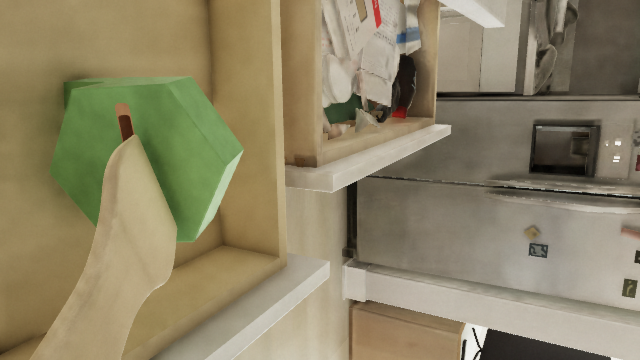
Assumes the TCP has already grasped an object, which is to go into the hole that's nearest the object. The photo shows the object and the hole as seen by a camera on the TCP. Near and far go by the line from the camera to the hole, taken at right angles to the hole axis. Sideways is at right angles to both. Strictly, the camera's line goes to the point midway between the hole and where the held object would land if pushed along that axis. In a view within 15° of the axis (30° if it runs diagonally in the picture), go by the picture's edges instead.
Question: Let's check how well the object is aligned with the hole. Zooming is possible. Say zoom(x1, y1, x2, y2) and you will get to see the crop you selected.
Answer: zoom(0, 20, 340, 360)
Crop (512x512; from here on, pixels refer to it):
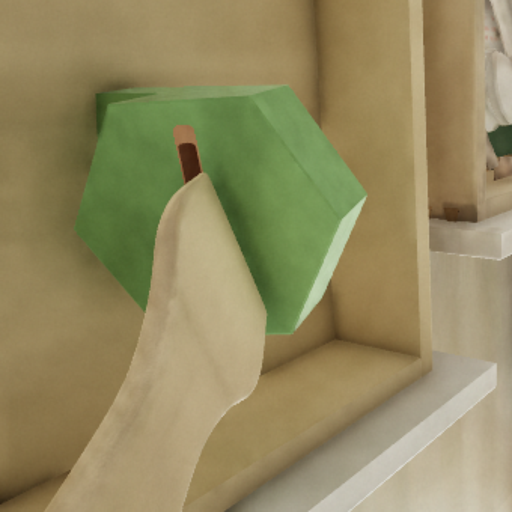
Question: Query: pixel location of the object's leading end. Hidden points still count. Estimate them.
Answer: (235, 244)
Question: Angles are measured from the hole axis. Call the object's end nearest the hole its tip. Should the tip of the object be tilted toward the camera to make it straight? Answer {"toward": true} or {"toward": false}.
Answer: {"toward": true}
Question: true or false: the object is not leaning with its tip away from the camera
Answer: false
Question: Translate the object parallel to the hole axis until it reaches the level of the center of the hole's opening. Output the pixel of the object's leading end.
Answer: (240, 241)
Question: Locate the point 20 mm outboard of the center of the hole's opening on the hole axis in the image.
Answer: (175, 241)
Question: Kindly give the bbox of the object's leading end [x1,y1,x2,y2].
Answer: [201, 175, 266, 309]
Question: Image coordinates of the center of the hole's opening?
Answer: (203, 225)
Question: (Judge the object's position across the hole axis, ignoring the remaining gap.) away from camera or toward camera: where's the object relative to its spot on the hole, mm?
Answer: toward camera, 8 mm
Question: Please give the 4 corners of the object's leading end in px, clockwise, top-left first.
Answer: (201, 178), (209, 175), (266, 306), (258, 309)
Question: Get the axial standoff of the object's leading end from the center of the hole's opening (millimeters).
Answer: 4
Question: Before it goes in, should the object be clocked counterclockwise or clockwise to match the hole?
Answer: clockwise
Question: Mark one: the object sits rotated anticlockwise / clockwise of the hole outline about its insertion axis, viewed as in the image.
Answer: anticlockwise
